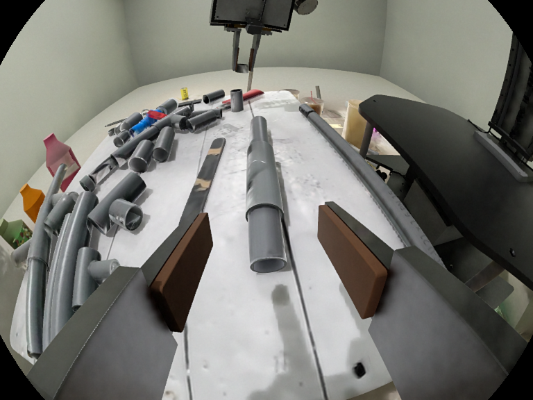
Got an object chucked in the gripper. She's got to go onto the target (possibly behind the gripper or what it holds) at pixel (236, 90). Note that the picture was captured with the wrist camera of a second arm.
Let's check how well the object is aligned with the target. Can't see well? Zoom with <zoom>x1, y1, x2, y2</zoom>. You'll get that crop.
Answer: <zoom>190, 20, 290, 120</zoom>
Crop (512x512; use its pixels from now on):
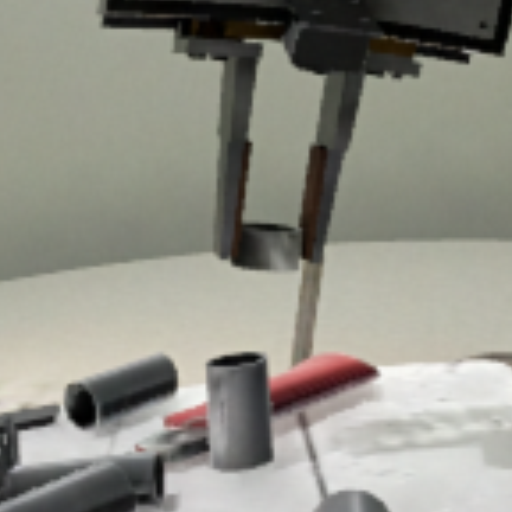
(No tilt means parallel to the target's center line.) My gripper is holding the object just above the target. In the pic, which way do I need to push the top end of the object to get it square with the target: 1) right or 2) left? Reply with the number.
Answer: 2
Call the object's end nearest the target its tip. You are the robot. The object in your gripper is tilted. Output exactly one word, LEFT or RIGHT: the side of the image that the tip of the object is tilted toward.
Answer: LEFT
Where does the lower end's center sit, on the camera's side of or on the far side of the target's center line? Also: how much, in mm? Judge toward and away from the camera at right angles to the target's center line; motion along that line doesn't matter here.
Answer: Can't tell exactly from this view: somewhere between 7.0 mm to the camera's side and 18.0 mm to the far side. A closer look or another angle would help.
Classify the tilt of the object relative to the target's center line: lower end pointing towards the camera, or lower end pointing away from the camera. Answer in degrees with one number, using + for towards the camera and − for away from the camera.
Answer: 3
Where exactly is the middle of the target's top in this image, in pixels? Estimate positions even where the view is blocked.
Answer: (236, 359)
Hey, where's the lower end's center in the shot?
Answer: (264, 268)
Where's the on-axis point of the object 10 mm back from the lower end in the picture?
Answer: (267, 243)
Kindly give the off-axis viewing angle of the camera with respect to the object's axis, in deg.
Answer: 84
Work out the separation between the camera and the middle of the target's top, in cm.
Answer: 43.8 cm
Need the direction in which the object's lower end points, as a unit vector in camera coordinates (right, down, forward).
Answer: [-0.14, 0.75, 0.65]
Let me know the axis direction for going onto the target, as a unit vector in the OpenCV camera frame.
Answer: [0.03, 0.71, 0.71]
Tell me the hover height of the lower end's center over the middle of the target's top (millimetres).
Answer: 36.7
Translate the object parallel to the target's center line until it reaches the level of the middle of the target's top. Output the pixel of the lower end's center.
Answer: (271, 354)
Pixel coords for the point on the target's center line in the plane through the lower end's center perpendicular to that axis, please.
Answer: (228, 272)
